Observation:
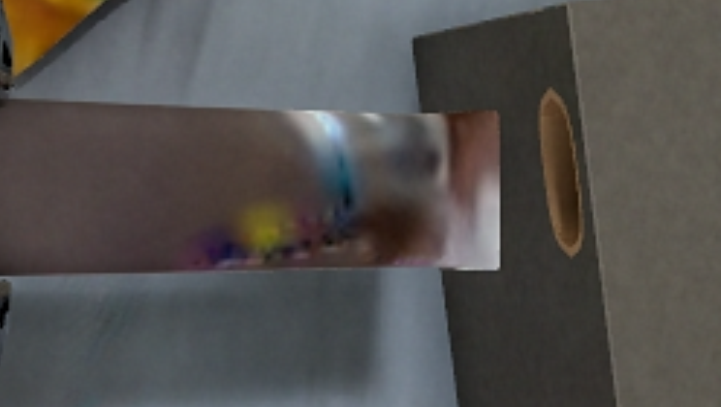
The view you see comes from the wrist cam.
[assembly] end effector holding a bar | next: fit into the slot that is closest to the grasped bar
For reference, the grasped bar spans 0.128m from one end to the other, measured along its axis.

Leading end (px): (499, 190)
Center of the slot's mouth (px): (560, 172)
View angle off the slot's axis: 62.6 degrees
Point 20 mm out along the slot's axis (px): (440, 190)
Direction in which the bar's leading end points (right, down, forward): [0.78, 0.03, 0.62]
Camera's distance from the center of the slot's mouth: 26.3 cm
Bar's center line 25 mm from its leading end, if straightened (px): (330, 215)
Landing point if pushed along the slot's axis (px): (607, 173)
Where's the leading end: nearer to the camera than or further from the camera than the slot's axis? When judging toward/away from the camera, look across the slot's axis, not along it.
Nearer
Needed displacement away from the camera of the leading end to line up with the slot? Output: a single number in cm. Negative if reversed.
1.5
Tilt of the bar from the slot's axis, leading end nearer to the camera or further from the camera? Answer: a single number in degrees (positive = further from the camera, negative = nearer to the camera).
10.3
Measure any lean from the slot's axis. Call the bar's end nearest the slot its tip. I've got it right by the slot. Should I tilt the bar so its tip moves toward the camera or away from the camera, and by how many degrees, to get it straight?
Tip toward the camera, 10.3°
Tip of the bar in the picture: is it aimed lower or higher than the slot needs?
lower
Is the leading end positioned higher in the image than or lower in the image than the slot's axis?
Lower
